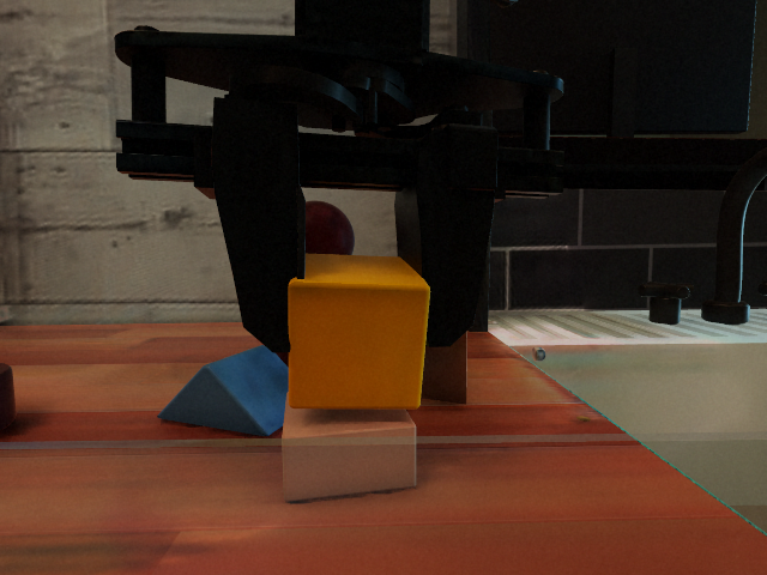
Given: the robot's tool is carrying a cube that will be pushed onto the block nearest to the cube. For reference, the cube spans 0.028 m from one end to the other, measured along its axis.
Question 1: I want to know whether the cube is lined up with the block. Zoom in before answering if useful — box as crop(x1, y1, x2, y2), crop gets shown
crop(250, 200, 520, 470)
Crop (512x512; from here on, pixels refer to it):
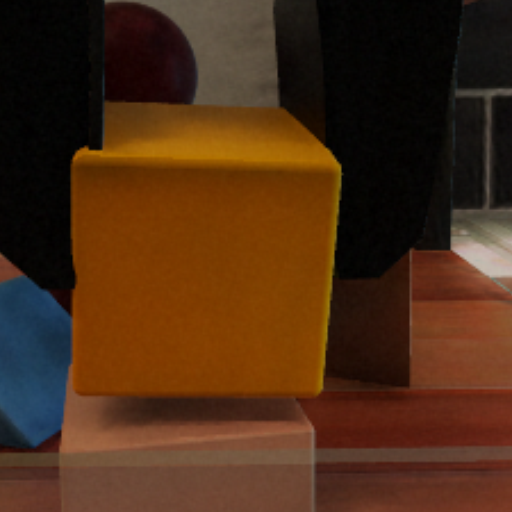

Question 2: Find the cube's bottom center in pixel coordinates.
(196, 340)

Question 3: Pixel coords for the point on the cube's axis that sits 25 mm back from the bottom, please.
(204, 153)

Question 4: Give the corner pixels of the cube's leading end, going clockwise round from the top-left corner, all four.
(96, 292), (290, 295), (323, 401), (71, 400)

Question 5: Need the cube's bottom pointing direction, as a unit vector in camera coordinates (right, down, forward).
[-0.06, 0.96, 0.27]

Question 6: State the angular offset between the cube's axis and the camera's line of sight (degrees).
62.0°

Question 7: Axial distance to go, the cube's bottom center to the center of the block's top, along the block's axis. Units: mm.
6 mm

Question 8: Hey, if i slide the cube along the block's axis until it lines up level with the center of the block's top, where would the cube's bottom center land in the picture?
(197, 384)

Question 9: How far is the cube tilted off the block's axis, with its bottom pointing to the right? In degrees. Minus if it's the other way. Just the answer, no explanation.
-2.9

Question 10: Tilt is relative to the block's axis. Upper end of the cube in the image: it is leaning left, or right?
right

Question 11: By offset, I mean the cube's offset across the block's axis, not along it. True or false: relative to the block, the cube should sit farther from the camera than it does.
False

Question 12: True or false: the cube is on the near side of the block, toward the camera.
False

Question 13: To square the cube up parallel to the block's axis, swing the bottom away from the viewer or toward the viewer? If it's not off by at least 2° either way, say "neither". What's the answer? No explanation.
Toward

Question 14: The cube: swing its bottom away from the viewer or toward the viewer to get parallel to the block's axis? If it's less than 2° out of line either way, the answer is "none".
Toward

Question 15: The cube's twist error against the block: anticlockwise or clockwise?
The twist error is clockwise.
